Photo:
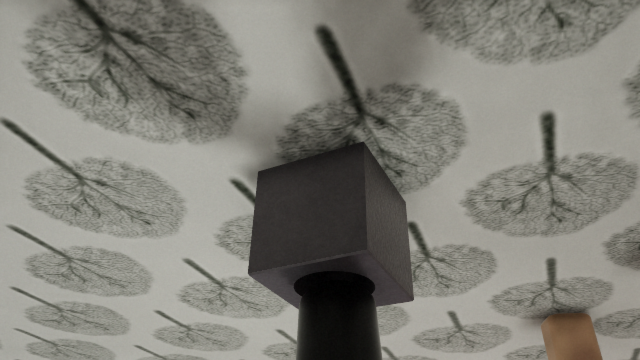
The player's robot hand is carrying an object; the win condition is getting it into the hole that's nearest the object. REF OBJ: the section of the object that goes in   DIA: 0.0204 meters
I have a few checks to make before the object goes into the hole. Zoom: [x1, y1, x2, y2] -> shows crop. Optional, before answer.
[210, 180, 390, 360]
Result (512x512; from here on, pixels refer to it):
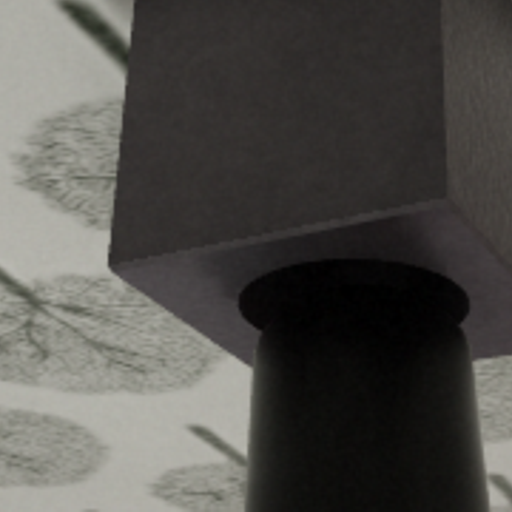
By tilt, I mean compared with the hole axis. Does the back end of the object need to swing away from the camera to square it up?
Yes
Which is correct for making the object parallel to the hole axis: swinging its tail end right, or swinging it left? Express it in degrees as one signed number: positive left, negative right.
1
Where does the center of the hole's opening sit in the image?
(353, 307)
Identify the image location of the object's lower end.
(362, 367)
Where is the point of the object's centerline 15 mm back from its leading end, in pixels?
(366, 496)
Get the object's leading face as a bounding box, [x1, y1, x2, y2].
[252, 283, 472, 445]
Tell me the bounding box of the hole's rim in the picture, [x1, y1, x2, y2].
[237, 258, 470, 349]
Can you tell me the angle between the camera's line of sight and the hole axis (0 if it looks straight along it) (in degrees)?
67 degrees
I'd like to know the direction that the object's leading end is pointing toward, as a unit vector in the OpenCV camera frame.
[0.01, -0.51, 0.86]
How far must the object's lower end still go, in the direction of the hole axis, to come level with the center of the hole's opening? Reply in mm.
6 mm
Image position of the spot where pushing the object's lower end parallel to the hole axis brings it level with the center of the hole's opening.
(362, 306)
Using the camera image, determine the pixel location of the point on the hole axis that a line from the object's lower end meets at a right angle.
(353, 368)
